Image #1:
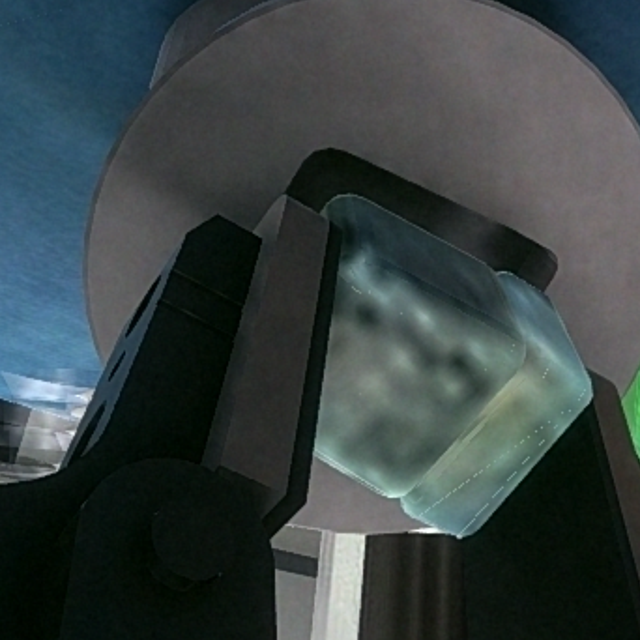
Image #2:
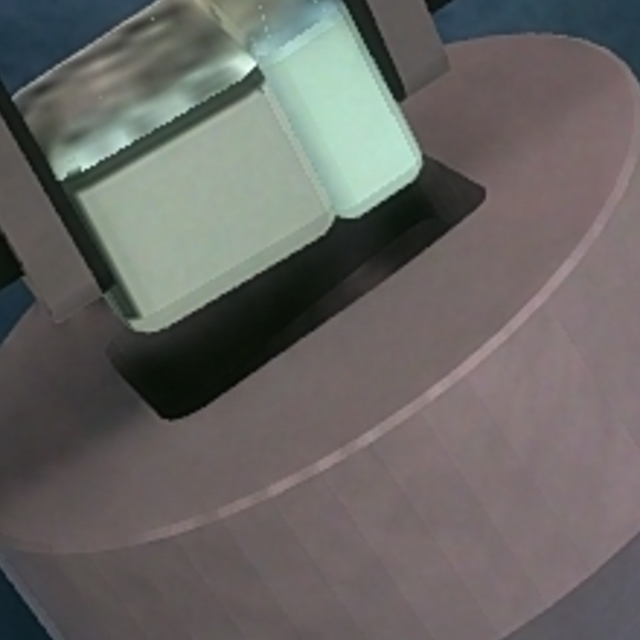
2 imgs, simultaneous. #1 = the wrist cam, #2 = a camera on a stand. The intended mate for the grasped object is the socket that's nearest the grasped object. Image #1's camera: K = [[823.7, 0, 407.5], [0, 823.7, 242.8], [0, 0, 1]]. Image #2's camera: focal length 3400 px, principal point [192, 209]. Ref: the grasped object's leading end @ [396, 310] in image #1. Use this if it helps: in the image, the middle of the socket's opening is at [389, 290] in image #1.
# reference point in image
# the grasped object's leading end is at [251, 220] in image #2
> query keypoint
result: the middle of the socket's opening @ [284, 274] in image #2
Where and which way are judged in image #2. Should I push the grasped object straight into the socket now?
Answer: No. Swing the grasped object's tail end 4° left and 5° to the far side, pivoting on its leading end. Roll it 4° counterclockwise, as seen from its tail end. Then push it straight in.

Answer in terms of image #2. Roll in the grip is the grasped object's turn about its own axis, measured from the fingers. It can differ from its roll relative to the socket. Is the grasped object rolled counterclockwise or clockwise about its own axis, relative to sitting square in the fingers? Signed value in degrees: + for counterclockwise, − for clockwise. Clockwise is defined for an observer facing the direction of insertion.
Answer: -1
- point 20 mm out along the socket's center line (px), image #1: [407, 356]
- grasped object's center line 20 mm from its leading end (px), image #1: [417, 404]
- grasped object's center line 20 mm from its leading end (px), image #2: [159, 56]
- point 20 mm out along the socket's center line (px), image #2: [179, 115]
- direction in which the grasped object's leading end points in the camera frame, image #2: [0.44, 0.78, 0.45]
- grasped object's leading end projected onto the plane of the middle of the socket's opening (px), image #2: [286, 273]
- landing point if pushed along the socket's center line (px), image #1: [390, 290]

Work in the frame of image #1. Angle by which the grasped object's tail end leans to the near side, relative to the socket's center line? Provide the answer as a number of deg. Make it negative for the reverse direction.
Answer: -6

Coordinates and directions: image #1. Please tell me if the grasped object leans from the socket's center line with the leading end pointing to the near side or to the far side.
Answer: near side
